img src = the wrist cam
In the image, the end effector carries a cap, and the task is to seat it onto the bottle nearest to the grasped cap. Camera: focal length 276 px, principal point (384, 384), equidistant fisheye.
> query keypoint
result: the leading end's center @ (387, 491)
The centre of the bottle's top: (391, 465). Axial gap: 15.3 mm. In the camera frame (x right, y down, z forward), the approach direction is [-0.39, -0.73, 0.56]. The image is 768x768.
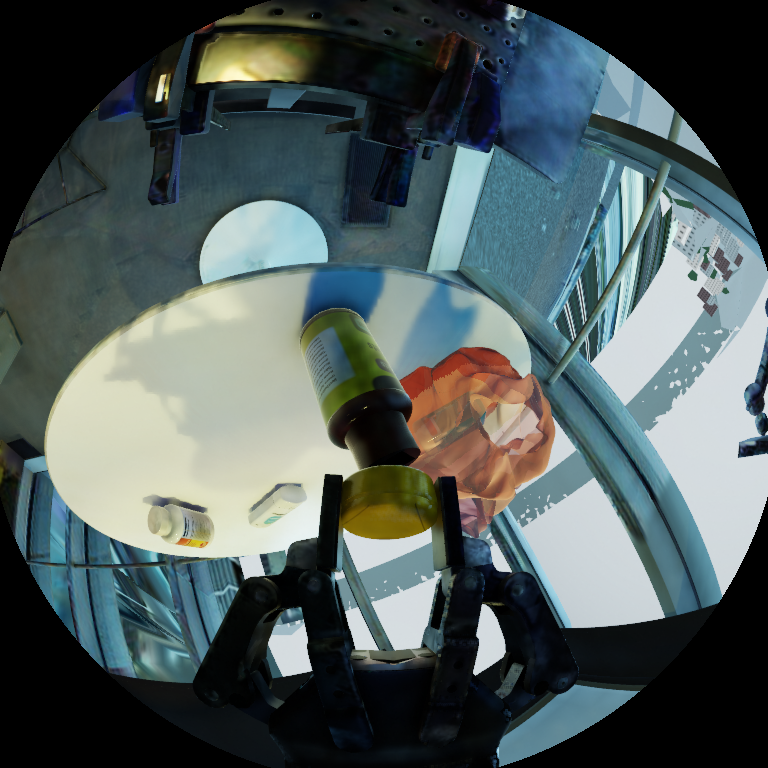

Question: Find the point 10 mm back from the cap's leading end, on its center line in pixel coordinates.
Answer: (388, 511)
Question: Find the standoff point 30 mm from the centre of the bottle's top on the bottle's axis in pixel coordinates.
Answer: (417, 518)
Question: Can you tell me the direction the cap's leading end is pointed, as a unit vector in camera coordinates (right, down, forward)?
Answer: [-0.03, -0.62, 0.79]
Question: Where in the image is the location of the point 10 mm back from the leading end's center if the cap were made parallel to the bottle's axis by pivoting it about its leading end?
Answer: (396, 511)
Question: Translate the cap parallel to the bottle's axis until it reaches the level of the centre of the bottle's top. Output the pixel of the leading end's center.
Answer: (374, 461)
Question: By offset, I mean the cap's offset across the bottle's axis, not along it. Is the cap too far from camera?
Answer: No
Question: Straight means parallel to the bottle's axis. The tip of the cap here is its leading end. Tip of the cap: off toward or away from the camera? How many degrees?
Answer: Away, 18°
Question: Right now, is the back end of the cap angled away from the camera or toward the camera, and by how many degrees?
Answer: Toward the camera, 18 degrees
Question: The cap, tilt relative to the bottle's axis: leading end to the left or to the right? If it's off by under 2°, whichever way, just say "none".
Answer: Right
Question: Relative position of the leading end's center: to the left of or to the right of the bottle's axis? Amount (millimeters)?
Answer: Left, 6.8 mm
